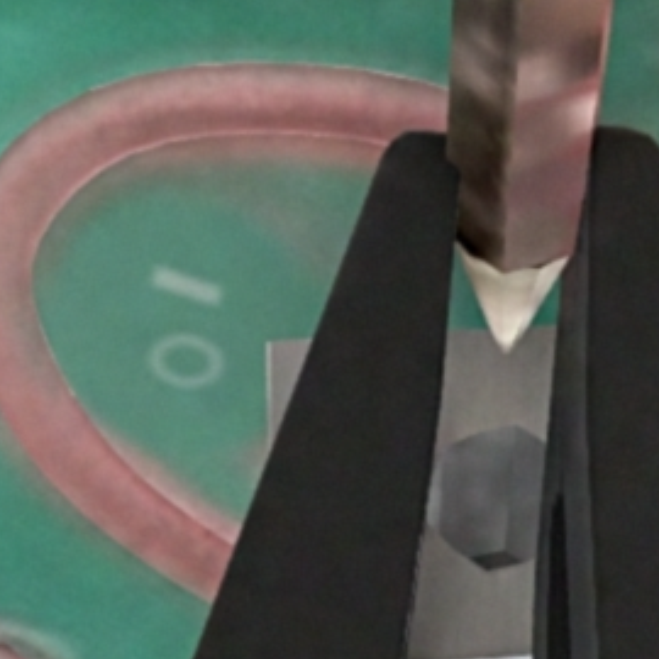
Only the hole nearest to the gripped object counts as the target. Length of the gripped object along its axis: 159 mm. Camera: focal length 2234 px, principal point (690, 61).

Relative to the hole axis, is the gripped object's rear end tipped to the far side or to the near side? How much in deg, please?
7 deg to the far side

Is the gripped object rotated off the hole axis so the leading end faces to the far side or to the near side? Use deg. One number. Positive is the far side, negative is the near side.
-7

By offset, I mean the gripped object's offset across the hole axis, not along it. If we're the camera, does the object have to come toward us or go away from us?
toward us

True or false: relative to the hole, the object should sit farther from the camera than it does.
False

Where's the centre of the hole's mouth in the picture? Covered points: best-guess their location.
(502, 496)

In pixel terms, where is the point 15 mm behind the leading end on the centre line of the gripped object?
(520, 172)

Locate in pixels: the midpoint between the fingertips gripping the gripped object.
(515, 180)

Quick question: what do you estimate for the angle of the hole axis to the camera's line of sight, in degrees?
23

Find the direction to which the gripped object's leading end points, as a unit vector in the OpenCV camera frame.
[-0.11, 0.65, 0.75]

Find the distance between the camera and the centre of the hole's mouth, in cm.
13.1 cm

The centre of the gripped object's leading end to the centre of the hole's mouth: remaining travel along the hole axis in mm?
14 mm

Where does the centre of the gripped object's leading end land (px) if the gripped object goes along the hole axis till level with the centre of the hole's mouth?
(496, 455)
